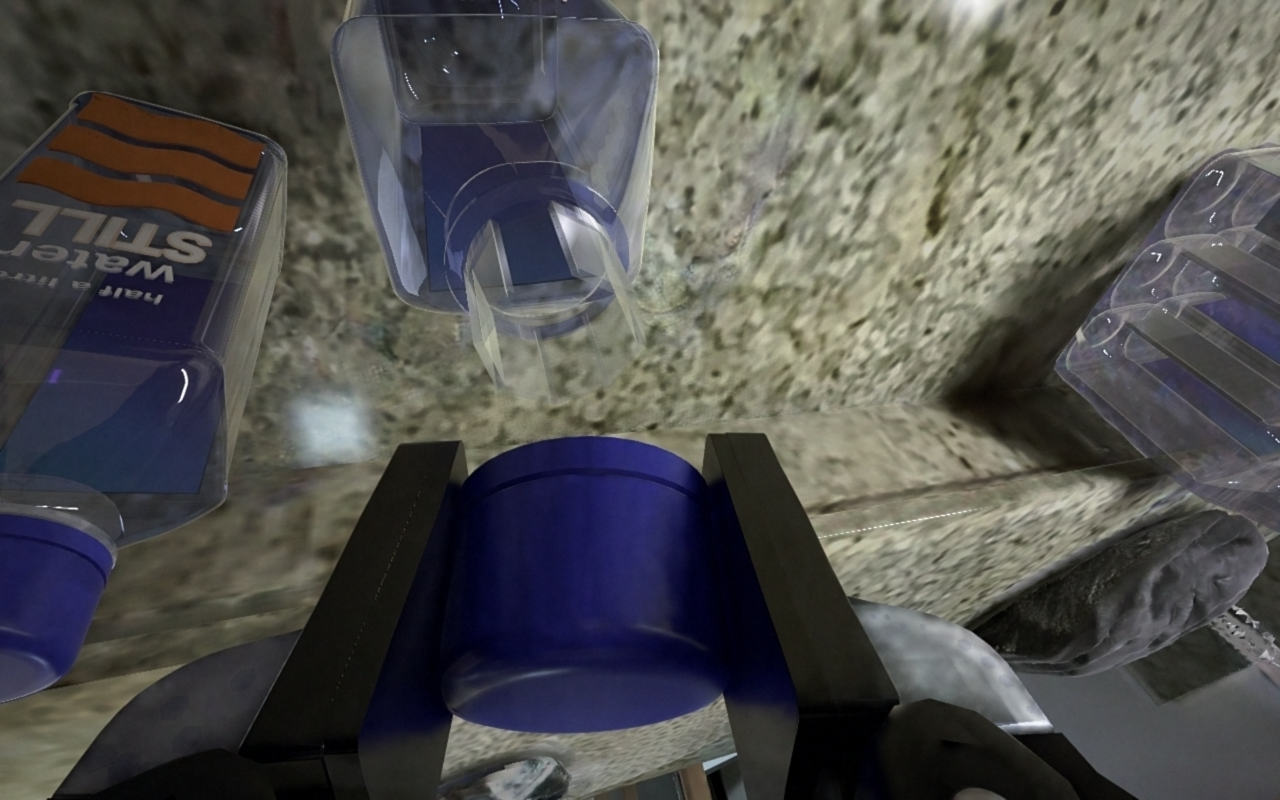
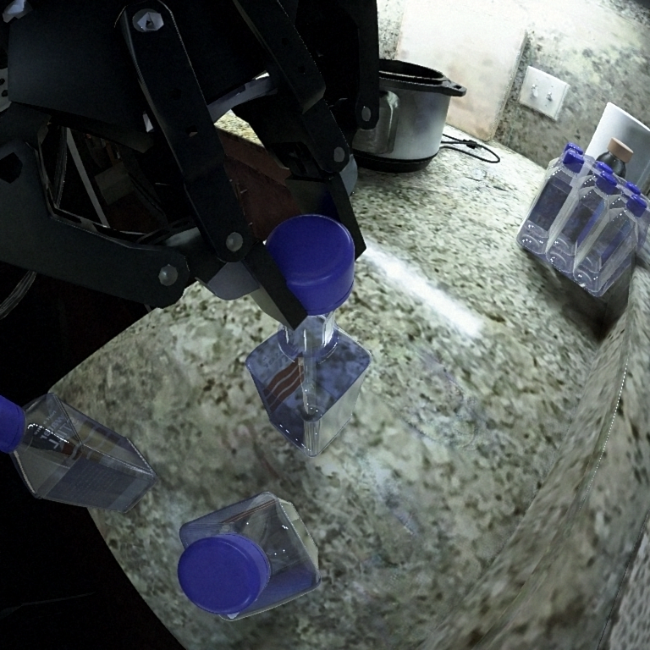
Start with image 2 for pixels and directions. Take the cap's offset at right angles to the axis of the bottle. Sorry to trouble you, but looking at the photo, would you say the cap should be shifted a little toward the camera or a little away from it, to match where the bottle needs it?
away

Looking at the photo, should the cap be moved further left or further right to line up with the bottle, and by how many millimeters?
Further left, 2.6 mm

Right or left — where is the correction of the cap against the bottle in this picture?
Left

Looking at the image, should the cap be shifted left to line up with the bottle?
Yes

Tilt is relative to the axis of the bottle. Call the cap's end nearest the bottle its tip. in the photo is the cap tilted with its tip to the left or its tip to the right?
right

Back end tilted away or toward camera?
toward

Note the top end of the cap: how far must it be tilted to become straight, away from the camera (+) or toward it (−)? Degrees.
11°
